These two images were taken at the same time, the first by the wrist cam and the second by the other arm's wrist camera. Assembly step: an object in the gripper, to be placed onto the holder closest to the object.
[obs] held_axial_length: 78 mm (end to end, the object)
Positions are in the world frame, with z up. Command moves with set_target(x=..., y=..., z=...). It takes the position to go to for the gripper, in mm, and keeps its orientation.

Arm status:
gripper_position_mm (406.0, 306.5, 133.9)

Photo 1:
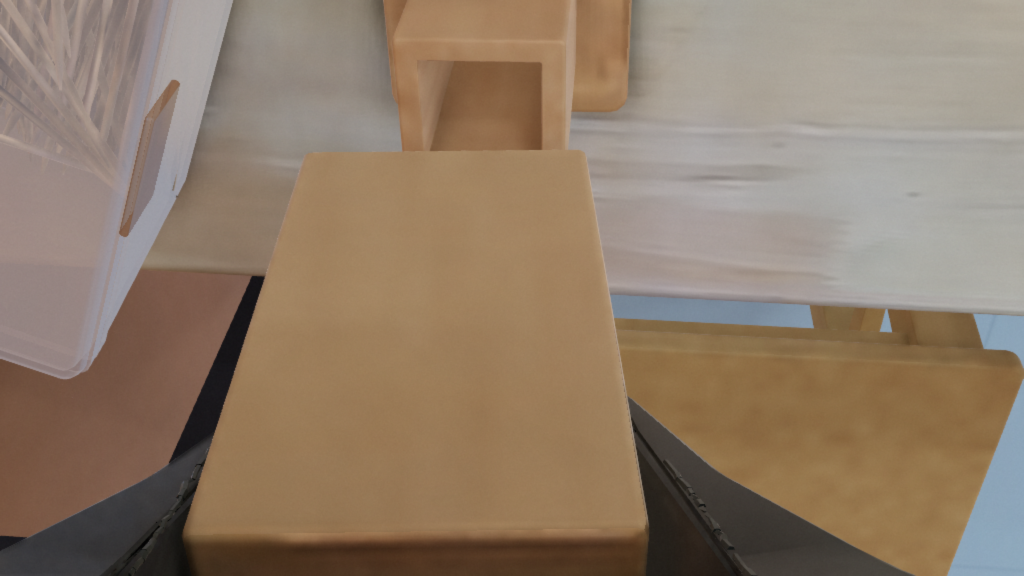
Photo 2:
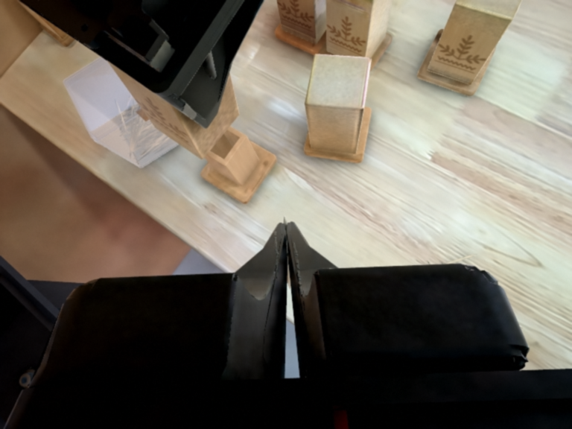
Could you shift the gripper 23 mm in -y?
set_target(x=406.0, y=283.5, z=133.9)
